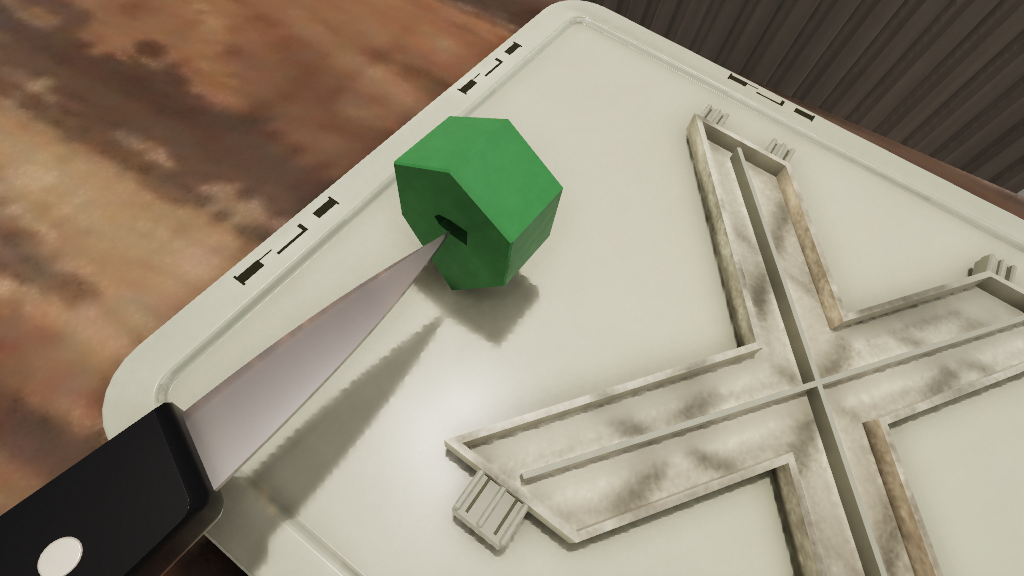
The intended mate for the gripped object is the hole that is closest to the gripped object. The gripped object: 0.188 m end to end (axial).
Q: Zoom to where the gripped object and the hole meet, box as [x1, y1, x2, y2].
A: [370, 200, 500, 330]
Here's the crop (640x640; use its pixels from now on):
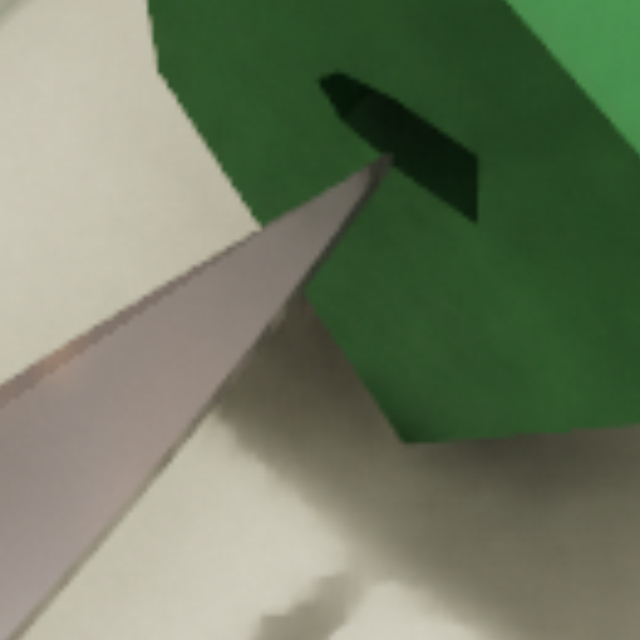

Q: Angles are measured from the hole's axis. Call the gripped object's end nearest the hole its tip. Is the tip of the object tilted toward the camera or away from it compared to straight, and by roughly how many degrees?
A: Away from the camera, 3°

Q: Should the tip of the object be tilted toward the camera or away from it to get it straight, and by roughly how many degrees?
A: Toward the camera, 3°

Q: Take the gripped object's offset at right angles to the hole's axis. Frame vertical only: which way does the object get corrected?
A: Toward the top

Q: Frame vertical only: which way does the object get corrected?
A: Toward the top

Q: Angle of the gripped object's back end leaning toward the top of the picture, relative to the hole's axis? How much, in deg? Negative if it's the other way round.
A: +3

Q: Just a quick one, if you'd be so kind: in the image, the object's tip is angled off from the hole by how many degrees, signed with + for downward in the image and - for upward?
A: +3°

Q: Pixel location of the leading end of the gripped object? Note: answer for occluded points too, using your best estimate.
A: (389, 159)

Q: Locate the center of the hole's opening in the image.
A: (396, 135)

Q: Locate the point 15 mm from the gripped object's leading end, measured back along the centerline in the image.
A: (178, 339)

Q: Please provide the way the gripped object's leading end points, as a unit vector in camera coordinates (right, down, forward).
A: [0.61, -0.63, 0.49]

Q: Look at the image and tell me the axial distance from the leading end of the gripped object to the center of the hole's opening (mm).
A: 0.9

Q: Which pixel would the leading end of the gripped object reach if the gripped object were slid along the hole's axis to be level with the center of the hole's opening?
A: (400, 148)

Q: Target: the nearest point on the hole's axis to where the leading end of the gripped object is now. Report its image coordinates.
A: (385, 146)
